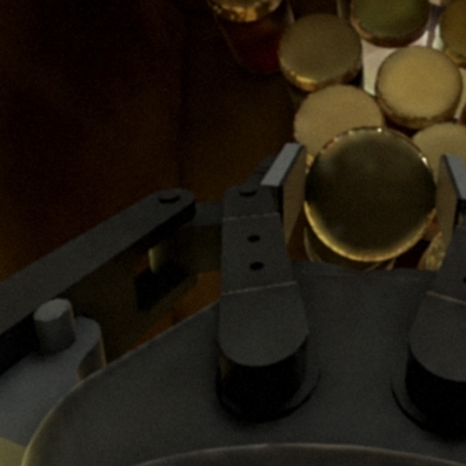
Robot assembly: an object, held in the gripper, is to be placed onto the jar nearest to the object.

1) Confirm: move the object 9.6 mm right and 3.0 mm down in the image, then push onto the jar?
Not yet. That move goes the wrong way. Swing the object's tail end 24° up in the image, pivoting on its leading end. Move the object 9.6 mm left and 3.0 mm down in the image. Then guide it straight on.

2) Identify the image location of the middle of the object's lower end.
[370, 190]

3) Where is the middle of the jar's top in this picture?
[350, 223]

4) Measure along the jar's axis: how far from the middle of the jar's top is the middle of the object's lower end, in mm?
Hard to tell when looking along the axis: probably 30 to 52 mm. A side view would settle it.

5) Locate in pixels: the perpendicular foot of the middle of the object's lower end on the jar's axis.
[345, 198]

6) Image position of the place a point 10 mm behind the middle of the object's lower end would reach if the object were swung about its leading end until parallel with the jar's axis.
[370, 182]

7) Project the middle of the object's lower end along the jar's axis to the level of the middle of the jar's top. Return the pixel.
[370, 216]
